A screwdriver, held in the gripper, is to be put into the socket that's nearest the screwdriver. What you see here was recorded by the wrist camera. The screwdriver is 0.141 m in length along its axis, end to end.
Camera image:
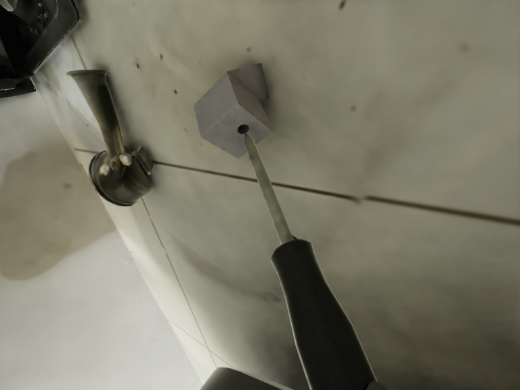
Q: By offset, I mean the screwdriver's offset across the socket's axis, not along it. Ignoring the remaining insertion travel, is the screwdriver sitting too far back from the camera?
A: No.
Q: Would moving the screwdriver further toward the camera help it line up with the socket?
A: No
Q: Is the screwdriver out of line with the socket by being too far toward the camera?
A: Yes
